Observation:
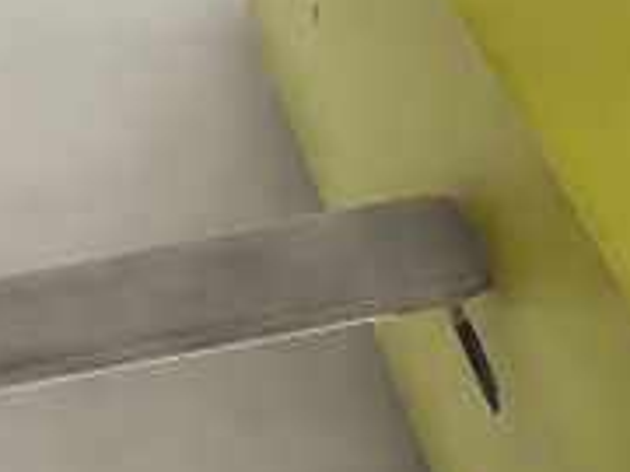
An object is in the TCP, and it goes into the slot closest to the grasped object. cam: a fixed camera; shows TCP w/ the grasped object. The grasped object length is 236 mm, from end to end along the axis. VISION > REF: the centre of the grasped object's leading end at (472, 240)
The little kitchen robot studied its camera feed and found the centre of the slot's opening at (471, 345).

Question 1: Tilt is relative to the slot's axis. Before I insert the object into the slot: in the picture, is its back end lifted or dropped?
Dropped
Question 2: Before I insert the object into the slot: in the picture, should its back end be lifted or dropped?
Lifted
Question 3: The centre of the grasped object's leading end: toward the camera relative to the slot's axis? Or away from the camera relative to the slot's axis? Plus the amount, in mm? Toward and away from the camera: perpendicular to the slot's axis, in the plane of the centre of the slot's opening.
Toward, 7.0 mm
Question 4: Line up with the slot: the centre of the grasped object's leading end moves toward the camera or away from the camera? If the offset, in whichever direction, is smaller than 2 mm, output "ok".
Away
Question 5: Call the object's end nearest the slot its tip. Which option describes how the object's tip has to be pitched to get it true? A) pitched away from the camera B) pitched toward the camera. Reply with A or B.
A
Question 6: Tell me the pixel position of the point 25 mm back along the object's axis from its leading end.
(123, 308)
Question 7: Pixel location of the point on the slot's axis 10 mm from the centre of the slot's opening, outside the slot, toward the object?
(335, 364)
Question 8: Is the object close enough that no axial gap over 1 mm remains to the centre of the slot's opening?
Yes
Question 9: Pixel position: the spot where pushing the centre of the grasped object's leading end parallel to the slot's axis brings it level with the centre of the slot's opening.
(477, 239)
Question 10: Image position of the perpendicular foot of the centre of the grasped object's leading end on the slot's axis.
(467, 346)
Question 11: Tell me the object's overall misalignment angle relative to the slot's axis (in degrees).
4°
